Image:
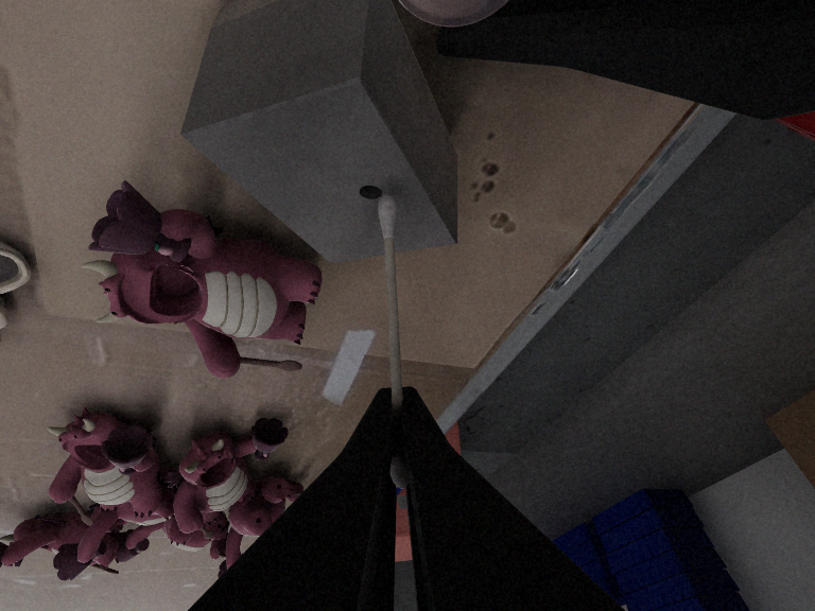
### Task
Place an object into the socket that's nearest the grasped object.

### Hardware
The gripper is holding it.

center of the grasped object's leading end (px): (386, 193)
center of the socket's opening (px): (370, 192)
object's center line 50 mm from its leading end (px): (396, 379)
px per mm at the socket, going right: 3.7
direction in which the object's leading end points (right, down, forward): [-0.06, -0.93, 0.35]
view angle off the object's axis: 55°
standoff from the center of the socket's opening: 1 mm
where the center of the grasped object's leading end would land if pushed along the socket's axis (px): (386, 189)

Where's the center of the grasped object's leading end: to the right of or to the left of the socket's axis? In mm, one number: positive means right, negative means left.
4

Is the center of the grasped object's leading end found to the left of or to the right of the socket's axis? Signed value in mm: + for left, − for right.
-4

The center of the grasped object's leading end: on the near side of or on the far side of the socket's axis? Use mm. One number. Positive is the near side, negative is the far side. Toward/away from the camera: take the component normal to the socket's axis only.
2

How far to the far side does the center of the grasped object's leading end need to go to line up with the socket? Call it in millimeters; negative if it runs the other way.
2
